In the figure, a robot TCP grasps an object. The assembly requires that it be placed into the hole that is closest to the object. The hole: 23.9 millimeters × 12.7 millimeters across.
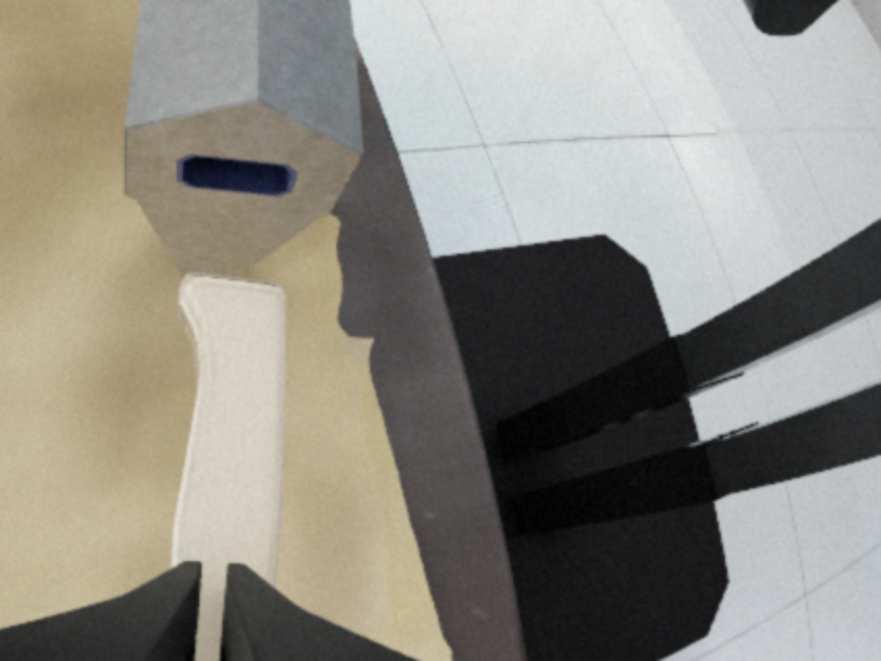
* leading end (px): (232, 284)
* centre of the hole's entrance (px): (236, 176)
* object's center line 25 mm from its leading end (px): (226, 404)
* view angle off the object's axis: 61°
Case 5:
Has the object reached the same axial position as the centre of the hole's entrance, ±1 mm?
no
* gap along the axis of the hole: 26.5 mm
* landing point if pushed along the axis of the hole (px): (237, 168)
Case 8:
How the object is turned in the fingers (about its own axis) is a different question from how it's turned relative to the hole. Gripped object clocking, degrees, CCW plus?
-10°
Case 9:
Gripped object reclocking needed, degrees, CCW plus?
+10°
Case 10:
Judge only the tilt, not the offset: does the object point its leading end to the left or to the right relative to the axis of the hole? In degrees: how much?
0°
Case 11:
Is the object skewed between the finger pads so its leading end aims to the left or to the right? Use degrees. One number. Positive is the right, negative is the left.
0
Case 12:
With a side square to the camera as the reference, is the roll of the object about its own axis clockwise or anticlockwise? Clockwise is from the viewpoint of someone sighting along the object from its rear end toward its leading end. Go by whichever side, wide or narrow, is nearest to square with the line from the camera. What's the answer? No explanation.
clockwise
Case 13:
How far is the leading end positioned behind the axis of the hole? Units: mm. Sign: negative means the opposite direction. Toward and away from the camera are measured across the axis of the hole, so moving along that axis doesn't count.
-3.3
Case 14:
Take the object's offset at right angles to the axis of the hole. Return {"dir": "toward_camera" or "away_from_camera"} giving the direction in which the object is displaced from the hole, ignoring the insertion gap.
{"dir": "toward_camera"}
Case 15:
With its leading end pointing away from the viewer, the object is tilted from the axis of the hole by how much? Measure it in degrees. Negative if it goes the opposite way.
7
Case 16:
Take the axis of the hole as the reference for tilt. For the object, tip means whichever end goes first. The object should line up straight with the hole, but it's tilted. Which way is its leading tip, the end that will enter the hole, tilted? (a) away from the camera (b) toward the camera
a
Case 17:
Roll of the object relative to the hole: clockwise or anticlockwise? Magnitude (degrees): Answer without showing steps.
2° clockwise
